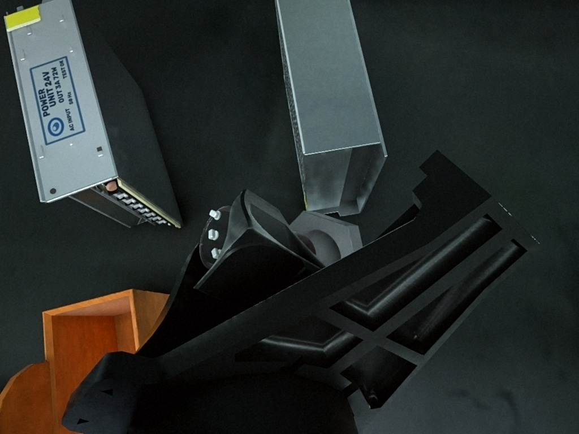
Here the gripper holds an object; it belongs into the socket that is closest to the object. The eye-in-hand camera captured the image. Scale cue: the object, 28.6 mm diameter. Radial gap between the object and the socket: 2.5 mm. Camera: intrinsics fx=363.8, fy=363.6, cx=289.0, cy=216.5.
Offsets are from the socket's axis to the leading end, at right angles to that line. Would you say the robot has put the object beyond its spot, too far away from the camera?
Yes
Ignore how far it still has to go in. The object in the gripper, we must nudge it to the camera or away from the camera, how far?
To the camera, 3 mm.
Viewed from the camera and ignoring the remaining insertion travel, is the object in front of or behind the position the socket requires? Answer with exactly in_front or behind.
behind
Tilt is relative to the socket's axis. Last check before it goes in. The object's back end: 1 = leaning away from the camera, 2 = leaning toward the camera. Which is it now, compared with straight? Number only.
1
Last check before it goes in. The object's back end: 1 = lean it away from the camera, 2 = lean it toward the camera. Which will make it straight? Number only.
2
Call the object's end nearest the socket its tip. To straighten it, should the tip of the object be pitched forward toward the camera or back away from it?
The tip should be pitched back away from the camera.
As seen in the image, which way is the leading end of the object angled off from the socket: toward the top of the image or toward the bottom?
bottom
